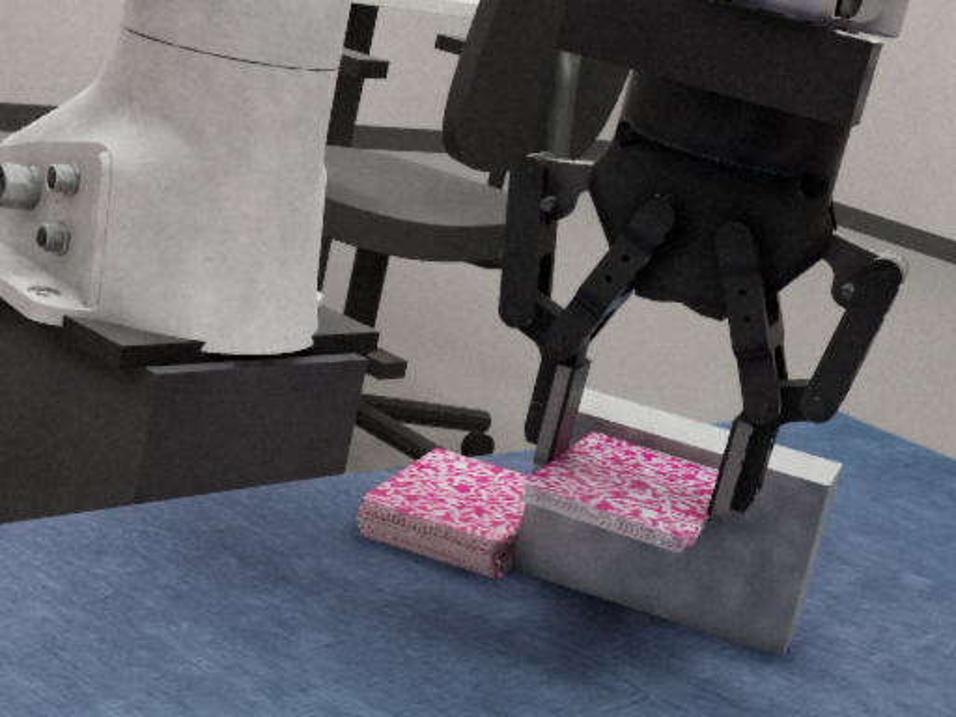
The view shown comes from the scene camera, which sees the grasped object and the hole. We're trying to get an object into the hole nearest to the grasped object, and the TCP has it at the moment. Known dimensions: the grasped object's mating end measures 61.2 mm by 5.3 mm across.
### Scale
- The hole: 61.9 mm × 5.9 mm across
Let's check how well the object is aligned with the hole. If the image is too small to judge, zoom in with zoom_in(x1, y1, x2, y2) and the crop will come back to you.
zoom_in(470, 360, 800, 690)
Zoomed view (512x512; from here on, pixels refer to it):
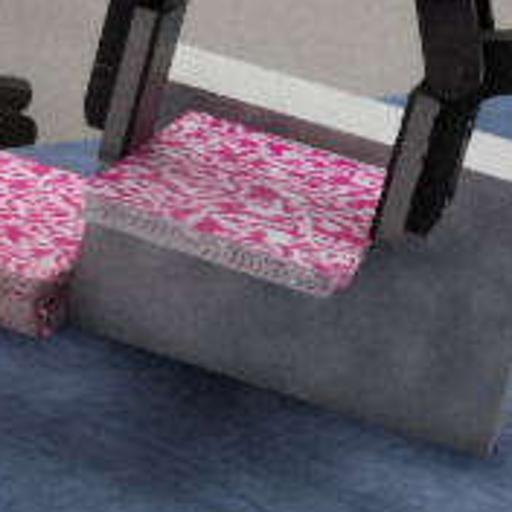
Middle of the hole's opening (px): [297, 154]
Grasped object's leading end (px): [298, 153]
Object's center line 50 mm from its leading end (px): [249, 203]
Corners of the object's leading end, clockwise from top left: [190, 109], [412, 179], [406, 199], [185, 128]
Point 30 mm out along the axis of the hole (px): [267, 184]
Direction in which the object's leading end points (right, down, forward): [0.31, -0.17, 0.93]
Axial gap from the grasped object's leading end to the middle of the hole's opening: 0.7 mm
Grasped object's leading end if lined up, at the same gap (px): [296, 155]
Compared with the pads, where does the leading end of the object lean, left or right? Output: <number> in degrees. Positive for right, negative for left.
0
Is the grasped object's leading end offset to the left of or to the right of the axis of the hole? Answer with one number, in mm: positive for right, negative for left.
0.3
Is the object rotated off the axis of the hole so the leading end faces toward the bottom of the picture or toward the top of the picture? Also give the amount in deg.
0°
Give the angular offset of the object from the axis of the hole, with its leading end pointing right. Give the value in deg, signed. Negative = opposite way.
-1
